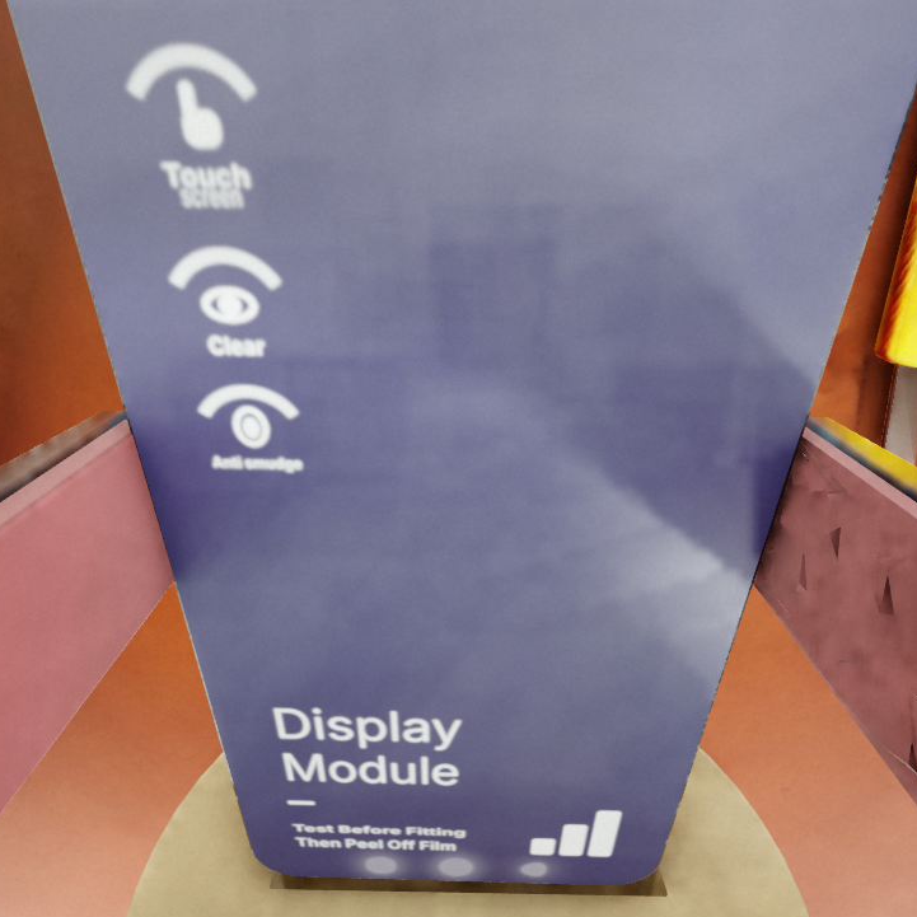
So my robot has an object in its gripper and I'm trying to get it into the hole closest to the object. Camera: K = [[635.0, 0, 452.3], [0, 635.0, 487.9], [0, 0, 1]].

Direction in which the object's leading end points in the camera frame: [-0.01, 0.85, 0.53]
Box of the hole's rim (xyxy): [270, 847, 662, 896]
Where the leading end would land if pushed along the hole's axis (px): x=454, y=870
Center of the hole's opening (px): x=467, y=870
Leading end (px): x=454, y=863
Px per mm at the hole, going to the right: 5.1

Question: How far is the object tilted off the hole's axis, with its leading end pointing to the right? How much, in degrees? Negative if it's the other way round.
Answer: 0

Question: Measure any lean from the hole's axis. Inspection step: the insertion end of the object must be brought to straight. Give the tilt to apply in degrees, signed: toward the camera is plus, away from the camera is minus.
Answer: 4°

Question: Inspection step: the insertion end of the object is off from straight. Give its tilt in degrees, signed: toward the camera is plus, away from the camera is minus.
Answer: -4°
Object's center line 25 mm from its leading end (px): x=456, y=785
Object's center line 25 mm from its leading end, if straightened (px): x=455, y=775
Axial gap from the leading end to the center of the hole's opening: 2.2 mm
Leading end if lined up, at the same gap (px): x=467, y=863
